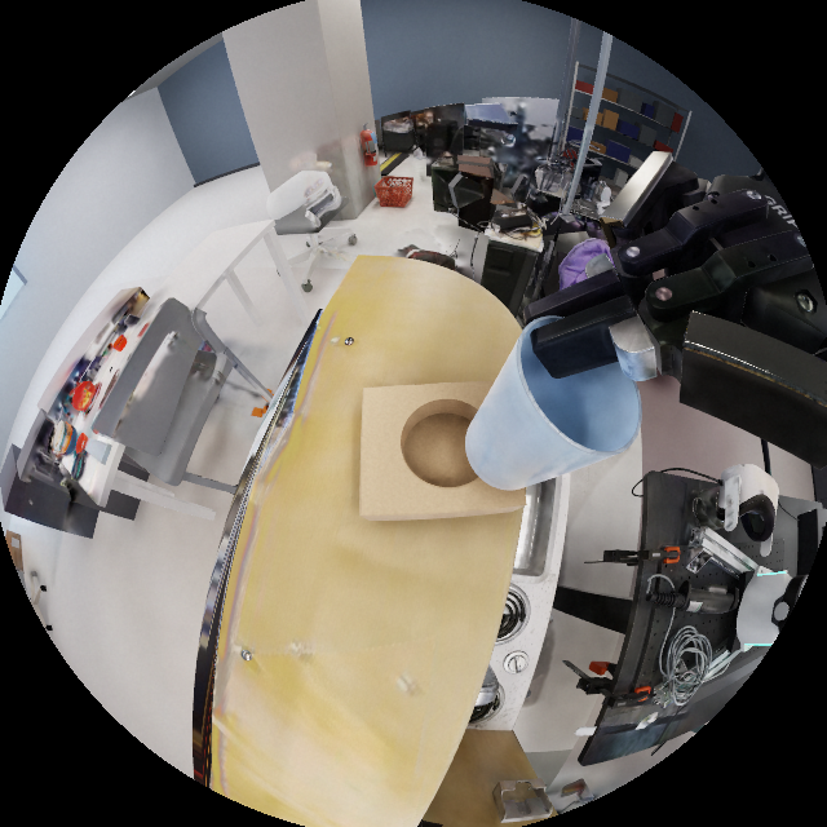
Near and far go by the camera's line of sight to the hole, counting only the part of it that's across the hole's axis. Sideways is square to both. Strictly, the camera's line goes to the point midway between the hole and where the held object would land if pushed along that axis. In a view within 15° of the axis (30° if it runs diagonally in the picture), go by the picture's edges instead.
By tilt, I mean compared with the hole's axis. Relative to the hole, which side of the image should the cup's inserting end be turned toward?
Right
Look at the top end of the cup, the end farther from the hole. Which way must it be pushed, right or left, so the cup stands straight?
Left
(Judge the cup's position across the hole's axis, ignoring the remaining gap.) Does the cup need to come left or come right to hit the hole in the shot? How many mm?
Left, 27.2 mm
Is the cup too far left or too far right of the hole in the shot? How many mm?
Right, 27.2 mm
